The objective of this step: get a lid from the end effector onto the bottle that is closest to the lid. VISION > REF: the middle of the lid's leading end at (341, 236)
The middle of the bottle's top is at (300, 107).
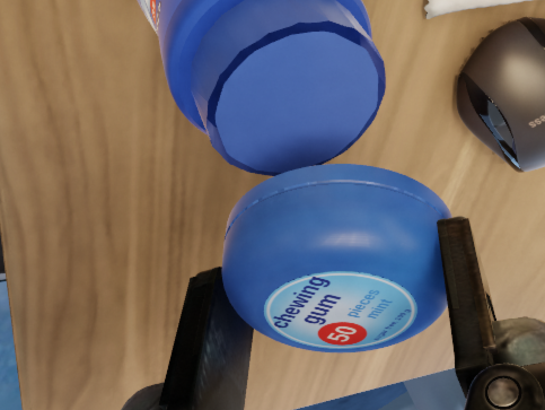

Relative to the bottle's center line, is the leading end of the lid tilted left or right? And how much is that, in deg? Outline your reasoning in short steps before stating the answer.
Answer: Leading end at (341, 236)
20 mm back along its center line: (340, 309)
If it were straight, that would be at (375, 300)
The difference has a component of 34.4 px left
At about 4.56 px/mm, that's 34.4 / 4.56 = 7.5 mm
Its tail end leans asin(7.5 / 20) = 22° that way, so its leading end points right
=> right, 22°
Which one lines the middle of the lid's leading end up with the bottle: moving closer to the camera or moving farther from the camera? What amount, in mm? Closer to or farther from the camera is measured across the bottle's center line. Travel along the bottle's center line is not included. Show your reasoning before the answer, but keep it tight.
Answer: Leading end at (341, 236), bottle at (300, 107)
Gap along the axis ≈ 26.8 mm
Pushed straight on, it lands at (303, 164)
Its miss has a component of 51.2 px farther from the camera
Scale that way ≈ 2.79 px/mm
Offset = 51.2 / 2.79 = 18.4 mm
=> closer, 18.4 mm
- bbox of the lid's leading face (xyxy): [227, 158, 454, 296]
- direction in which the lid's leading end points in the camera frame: [-0.01, -0.73, 0.68]
